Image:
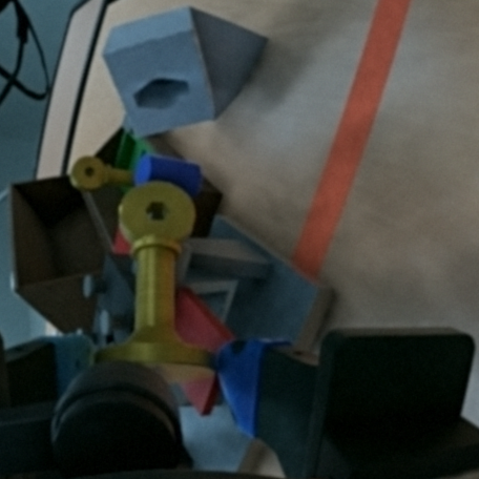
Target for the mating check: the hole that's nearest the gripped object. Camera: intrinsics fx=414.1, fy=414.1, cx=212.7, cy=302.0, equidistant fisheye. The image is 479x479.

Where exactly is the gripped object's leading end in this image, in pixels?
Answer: (157, 186)

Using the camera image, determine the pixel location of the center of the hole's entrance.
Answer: (161, 94)

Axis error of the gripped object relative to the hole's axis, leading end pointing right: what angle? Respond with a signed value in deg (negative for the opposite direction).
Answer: 1

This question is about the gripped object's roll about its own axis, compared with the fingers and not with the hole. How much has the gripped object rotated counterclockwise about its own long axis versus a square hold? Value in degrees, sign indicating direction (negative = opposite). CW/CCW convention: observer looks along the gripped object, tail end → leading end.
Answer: -3

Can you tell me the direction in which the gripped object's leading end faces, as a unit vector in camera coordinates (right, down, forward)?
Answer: [-0.04, -0.94, 0.33]

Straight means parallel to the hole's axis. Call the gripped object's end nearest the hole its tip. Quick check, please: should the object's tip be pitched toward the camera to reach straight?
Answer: No

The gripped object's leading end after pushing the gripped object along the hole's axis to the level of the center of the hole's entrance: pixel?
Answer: (160, 93)

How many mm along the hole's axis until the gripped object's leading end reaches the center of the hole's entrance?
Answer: 76.1 mm

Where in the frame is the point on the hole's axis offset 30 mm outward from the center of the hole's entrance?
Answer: (160, 123)
